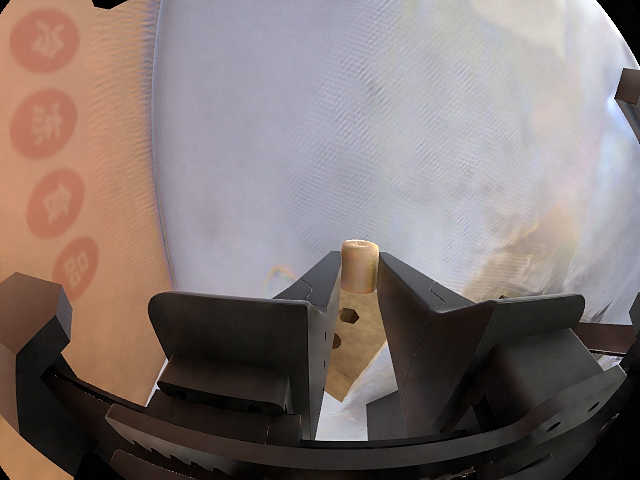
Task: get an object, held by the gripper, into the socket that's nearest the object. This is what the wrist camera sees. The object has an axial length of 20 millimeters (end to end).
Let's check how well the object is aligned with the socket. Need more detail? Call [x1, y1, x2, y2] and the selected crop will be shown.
[280, 230, 450, 400]
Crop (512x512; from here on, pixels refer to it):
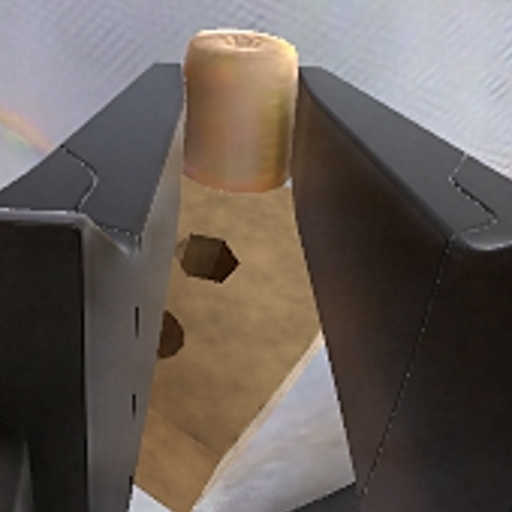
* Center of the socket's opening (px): [135, 325]
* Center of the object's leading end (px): [231, 171]
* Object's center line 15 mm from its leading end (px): [239, 74]
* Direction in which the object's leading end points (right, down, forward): [-0.01, 0.93, 0.36]
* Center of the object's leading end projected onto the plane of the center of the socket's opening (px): [176, 325]
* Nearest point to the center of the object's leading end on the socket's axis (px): [182, 169]
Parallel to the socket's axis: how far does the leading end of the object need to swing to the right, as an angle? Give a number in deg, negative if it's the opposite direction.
-12
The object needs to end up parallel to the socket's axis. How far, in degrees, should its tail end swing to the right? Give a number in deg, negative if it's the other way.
12
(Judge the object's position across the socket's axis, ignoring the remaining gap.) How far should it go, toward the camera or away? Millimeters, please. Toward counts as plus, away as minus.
+3 mm
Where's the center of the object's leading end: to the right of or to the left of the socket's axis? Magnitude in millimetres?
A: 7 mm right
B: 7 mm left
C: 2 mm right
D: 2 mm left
A
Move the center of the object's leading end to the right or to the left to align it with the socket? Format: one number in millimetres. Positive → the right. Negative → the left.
-7
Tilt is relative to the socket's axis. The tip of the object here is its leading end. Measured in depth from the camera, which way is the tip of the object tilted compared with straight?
Toward the camera
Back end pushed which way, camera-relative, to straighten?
Toward the camera.
